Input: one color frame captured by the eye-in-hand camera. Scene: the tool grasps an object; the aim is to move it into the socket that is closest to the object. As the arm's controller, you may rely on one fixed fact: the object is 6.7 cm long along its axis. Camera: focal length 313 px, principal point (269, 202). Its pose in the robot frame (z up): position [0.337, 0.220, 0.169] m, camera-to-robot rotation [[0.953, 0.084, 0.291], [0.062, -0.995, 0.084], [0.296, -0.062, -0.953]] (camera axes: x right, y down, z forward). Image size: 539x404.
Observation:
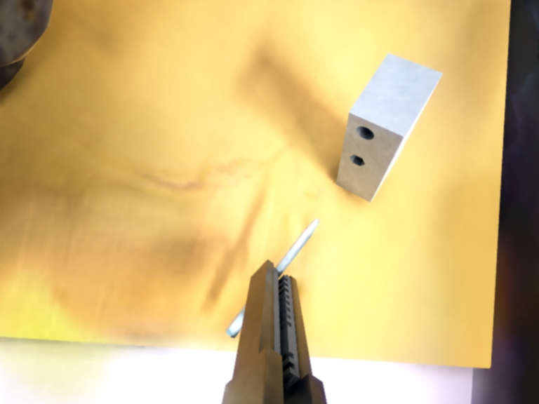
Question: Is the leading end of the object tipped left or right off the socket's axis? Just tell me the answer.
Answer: Right
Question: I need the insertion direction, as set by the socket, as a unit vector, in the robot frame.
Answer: [0.52, 0.85, 0.00]
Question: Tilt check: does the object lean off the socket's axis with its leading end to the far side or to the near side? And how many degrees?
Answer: 11 deg to the near side
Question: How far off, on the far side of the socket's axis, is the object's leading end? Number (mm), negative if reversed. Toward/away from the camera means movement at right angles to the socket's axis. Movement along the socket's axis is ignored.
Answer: 7.3
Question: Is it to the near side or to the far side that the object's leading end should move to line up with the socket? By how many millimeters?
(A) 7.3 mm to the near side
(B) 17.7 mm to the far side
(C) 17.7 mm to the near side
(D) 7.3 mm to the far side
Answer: A
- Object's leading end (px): (317, 219)
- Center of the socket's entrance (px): (357, 160)
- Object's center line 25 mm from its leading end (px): (285, 262)
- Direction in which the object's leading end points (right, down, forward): [0.61, -0.79, 0.02]
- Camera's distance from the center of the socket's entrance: 15.4 cm
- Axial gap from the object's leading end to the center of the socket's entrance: 32.7 mm
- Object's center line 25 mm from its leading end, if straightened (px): (289, 264)
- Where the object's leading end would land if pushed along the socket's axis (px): (351, 165)
